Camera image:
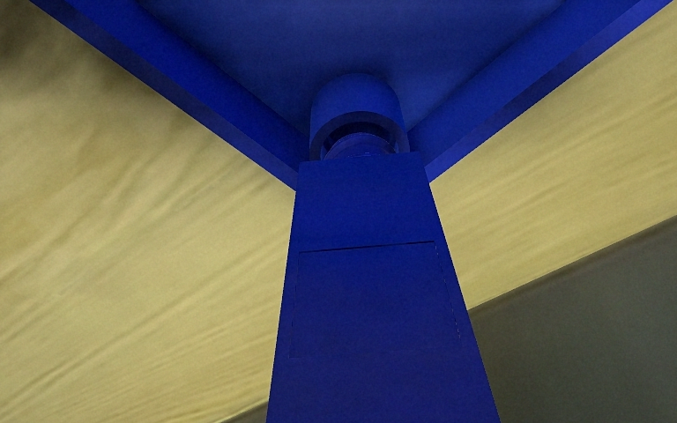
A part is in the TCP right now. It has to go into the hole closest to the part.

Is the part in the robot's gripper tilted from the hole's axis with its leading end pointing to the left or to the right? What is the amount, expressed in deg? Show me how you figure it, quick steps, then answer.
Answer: Leading end at (360, 162)
50 mm back along its center line: (369, 268)
If it were straight, that would be at (372, 288)
The difference has a component of 1.1 px to the left
At about 4.49 px/mm, that's 1.1 / 4.49 = 0.2 mm
Its rear end leans asin(0.2 / 50) = 0° that way
=> 0°
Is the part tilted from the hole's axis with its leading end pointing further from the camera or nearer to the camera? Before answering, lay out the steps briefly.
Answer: Leading end at (360, 162)
50 mm back along its center line: (369, 268)
If it were straight, that would be at (372, 288)
The difference has a component of 18.9 px nearer to the camera
At about 3.04 px/mm, that's 18.9 / 3.04 = 6.2 mm
Its rear end leans asin(6.2 / 50) = 7° that way, so its leading end points further from the camera
=> Further
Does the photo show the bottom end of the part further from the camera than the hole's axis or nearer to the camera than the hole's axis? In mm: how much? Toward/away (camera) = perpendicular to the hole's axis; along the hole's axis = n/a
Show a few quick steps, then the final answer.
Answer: Leading end at (360, 162), hole at (359, 155)
Gap along the axis ≈ 7.0 mm
Pushed straight in, it lands at (359, 149)
Its miss has a component of 5.9 px nearer to the camera
Scale that way ≈ 2.68 px/mm
Offset = 5.9 / 2.68 = 2.2 mm
=> Nearer, 2.2 mm
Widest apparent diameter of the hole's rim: 78 px
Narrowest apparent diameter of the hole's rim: 65 px
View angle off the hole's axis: 34°
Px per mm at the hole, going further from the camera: 2.7
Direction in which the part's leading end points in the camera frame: [0.00, -0.55, 0.84]
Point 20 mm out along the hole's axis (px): (363, 195)
